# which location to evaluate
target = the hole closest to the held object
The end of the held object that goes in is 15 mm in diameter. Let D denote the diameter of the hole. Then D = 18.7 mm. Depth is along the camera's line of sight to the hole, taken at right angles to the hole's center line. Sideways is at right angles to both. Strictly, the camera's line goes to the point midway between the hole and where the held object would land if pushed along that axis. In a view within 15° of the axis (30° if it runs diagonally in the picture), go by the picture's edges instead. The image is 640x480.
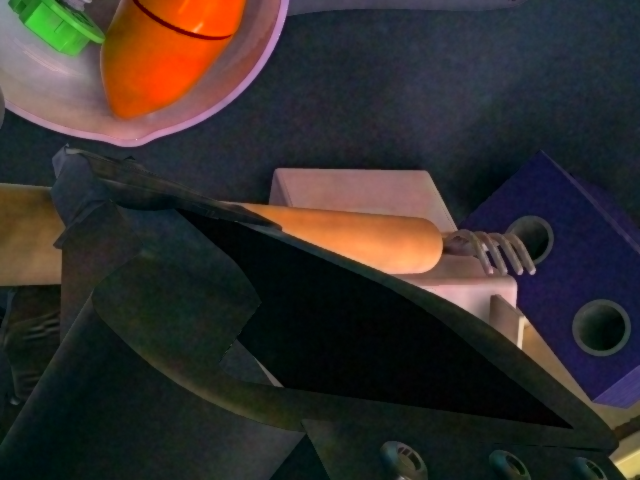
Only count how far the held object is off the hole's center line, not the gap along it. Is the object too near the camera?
No

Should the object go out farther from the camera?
No

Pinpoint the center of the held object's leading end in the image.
[420, 245]

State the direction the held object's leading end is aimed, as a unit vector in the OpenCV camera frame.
[0.63, 0.01, 0.78]

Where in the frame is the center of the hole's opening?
[600, 327]

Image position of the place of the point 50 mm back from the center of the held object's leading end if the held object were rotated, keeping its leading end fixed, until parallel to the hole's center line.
[306, 193]

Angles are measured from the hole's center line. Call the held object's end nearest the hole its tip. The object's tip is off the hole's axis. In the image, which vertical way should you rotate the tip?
Down

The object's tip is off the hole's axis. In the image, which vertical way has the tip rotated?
Up

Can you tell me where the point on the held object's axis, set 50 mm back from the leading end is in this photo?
[298, 244]

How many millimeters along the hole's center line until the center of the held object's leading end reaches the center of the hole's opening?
138.0 mm

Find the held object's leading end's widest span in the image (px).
55 px

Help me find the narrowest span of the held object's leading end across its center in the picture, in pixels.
47 px

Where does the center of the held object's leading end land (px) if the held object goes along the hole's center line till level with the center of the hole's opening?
[586, 319]
